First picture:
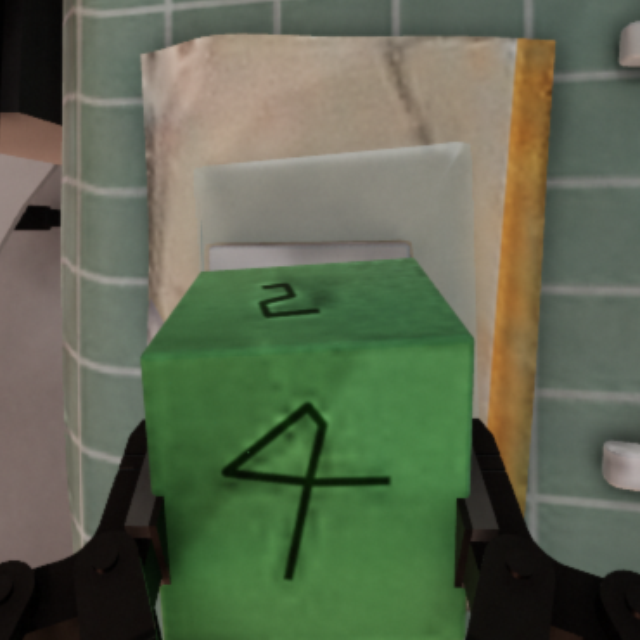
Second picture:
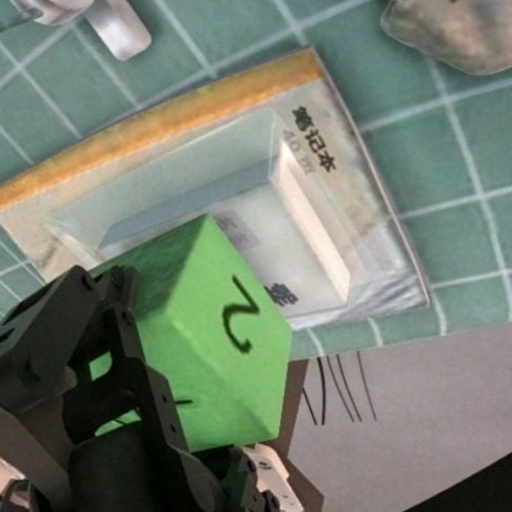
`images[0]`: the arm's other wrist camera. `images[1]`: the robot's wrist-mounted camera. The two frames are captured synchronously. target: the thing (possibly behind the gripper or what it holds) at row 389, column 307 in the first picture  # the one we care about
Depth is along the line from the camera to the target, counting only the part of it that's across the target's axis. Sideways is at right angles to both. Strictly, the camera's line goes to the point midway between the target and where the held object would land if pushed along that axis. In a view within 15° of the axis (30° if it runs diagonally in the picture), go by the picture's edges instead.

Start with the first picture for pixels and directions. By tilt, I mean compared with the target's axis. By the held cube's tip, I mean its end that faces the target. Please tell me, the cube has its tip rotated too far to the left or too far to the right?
Too far to the left.

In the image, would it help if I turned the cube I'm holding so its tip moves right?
Yes

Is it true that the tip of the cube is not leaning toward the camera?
No

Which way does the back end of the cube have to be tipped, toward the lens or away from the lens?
Toward the lens

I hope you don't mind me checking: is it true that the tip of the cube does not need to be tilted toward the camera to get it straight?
Yes

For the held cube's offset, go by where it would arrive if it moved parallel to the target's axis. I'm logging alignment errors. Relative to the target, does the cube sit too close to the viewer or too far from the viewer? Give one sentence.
It sits too close to the viewer.
